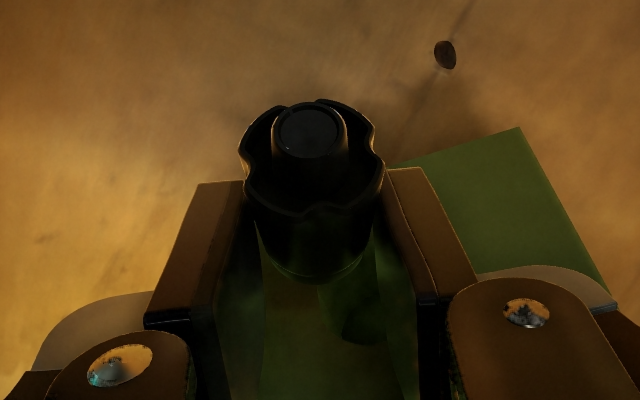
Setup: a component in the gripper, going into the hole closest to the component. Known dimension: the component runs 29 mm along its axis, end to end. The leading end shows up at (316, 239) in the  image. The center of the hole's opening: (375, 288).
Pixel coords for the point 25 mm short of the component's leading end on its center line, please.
(309, 147)
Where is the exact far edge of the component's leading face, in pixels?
(301, 199)
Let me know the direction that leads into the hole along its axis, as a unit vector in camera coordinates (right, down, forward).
[0.27, 0.62, 0.74]
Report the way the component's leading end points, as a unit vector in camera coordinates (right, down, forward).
[0.03, 0.51, 0.86]
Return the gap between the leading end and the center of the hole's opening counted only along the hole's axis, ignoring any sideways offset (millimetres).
13.4 mm
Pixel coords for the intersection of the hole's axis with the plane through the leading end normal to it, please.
(357, 242)
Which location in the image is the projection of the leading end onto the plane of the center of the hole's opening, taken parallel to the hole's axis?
(337, 284)
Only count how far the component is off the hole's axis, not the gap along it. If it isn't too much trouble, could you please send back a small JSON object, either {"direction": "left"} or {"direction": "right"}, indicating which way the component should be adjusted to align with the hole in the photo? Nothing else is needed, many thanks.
{"direction": "right"}
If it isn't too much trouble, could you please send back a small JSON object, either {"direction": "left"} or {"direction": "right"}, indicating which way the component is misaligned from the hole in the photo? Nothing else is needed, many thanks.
{"direction": "left"}
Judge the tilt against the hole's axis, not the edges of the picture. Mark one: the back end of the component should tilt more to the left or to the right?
left
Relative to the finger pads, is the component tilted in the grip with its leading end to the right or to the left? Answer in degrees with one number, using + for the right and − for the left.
-1
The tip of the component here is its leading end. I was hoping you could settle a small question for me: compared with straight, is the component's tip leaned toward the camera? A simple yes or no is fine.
No
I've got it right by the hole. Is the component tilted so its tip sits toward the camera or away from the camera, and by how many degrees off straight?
Tip away from the camera, 14°
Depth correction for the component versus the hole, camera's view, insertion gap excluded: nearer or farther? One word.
nearer
